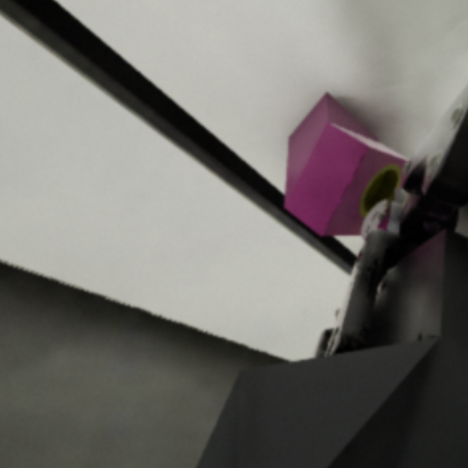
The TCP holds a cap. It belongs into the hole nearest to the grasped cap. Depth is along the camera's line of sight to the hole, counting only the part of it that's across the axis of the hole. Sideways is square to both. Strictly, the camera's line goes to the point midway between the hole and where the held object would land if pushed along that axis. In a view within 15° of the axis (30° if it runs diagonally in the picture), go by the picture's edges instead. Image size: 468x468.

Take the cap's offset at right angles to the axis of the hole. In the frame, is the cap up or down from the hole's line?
It's down from the line in the frame.
